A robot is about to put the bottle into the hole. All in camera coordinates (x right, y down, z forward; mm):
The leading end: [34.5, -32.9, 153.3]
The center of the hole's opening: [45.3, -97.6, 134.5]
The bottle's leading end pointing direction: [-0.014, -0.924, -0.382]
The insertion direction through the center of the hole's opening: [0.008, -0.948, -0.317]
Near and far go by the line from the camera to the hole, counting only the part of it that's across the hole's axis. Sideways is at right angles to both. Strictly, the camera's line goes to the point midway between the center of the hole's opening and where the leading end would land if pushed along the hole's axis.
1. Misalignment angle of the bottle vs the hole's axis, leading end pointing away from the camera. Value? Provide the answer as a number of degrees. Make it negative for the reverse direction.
-4
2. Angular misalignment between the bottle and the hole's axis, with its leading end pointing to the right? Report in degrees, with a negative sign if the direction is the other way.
0
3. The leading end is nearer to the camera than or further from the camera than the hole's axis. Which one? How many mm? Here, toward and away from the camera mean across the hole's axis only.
nearer, 5.2 mm
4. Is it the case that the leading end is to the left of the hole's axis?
yes
